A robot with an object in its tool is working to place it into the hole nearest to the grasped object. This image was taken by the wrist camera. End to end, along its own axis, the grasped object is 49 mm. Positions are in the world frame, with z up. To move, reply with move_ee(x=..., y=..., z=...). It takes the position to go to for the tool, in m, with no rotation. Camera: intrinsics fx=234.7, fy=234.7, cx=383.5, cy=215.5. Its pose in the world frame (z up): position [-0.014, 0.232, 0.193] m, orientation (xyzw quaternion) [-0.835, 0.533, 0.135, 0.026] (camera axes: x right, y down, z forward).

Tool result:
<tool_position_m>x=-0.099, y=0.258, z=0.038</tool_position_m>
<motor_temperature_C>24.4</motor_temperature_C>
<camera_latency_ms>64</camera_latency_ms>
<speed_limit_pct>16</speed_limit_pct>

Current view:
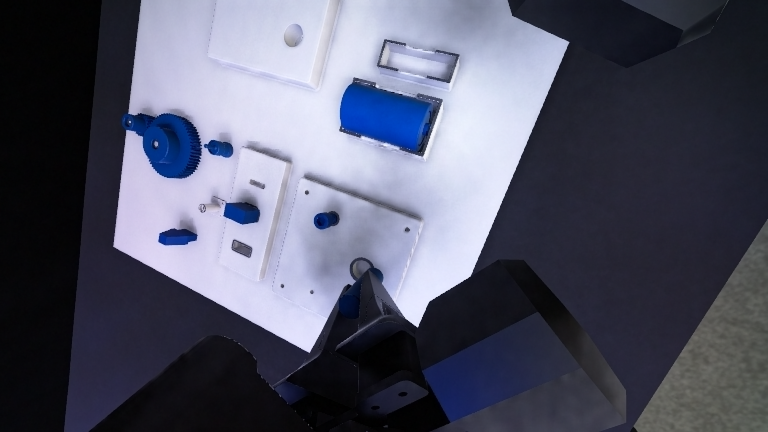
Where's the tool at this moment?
x=-0.099, y=0.258, z=0.038
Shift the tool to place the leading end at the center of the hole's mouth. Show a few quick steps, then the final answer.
Now at x=-0.099, y=0.258, z=0.038
Move by x=-0.001, y=0.011, z=-0.002
x: -0.099 - 0.001 = -0.100
y: 0.258 + 0.011 = 0.269
z: 0.038 - 0.002 = 0.036
Final answer: move_ee(x=-0.100, y=0.269, z=0.036)
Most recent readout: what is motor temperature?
24.4 C
